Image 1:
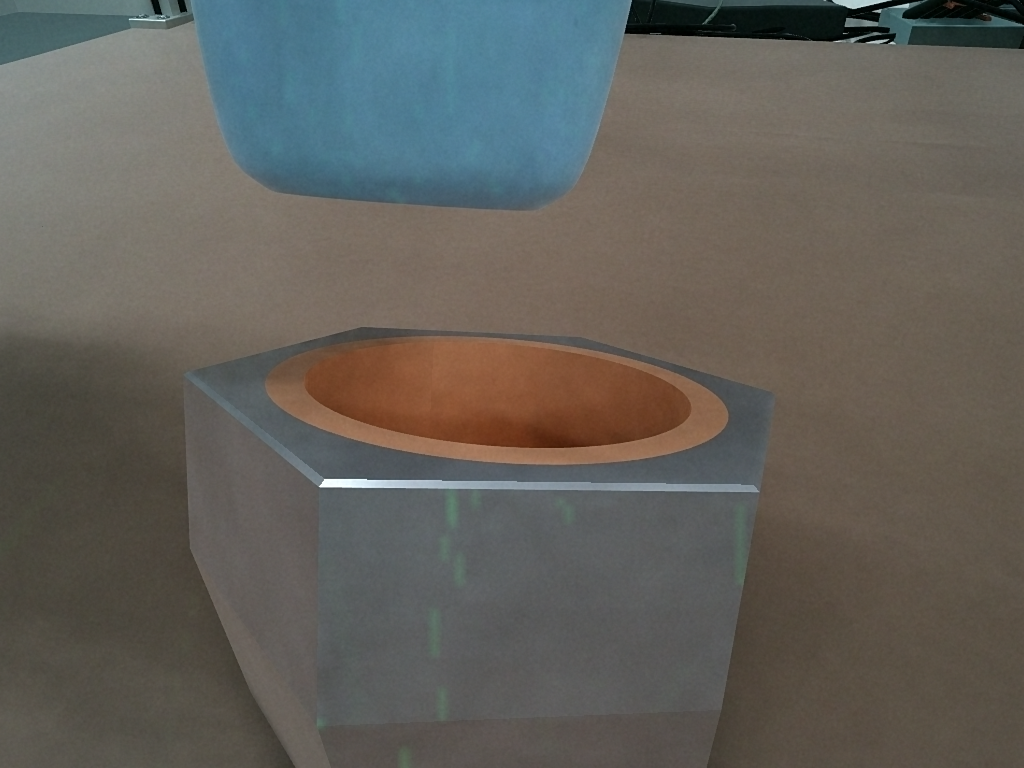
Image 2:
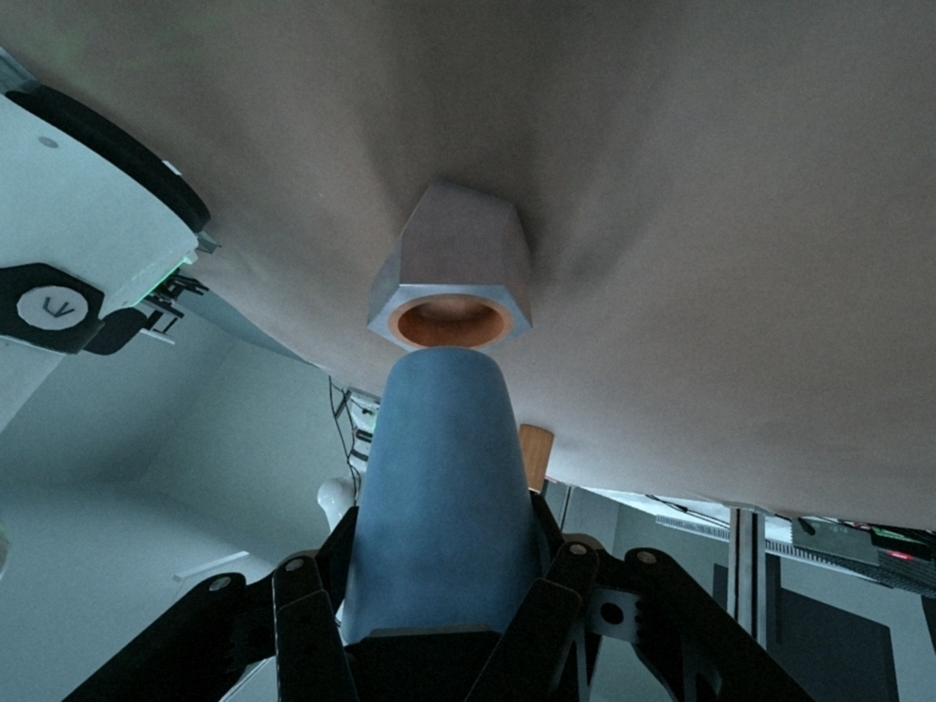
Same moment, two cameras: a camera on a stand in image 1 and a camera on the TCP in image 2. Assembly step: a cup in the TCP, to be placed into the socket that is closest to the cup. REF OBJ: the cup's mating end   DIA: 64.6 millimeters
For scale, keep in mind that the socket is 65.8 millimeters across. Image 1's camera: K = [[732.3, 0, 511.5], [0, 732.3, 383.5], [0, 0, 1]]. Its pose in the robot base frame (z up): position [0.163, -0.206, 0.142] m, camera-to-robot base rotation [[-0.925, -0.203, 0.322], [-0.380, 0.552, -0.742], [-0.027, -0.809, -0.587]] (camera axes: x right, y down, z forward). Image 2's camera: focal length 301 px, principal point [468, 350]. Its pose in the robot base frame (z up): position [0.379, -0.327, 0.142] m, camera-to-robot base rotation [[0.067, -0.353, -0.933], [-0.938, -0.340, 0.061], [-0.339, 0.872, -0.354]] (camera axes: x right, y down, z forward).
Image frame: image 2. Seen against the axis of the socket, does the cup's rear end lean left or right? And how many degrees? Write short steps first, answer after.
Leading end at [446, 362]
50 mm back along its center line: [446, 461]
If it were straight, that would be at [447, 461]
The difference has a component of 0.4 px left
At about 2.13 px/mm, that's 0.4 / 2.13 = 0.2 mm
Its rear end leans asin(0.2 / 50) = 0° that way
Answer: 0°
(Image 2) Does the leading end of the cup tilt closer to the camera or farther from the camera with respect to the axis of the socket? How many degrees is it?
0°
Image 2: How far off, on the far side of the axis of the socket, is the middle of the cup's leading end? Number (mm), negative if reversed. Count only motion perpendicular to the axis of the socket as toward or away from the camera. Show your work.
Image 2: leading end at [446, 362], socket at [451, 328]
Image 1: leading end at [408, 200], socket at [499, 382]
Let g be the gap along the axis, d the offset away from image 2's camera, and s the offset to the right in image 2
s ≈ -3.3 mm
In image 2 it looks 18.2 mm out along the axis: 0.89 g + 0.46 d = 18.2
In image 1 it looks -17.5 mm across the axis (right is positive): 0.94 d + 0.35 s = -17.5
Solving: g = 29.4 mm, d = -17.4 mm
Answer: -17.4
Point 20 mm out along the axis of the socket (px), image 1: [508, 267]
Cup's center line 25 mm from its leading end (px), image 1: [414, 39]
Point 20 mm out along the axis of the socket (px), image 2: [451, 358]
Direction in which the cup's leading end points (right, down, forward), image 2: [-0.03, -0.92, 0.39]
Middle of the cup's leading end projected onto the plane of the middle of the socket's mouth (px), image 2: [445, 314]
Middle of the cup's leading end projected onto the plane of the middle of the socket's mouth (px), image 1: [401, 370]
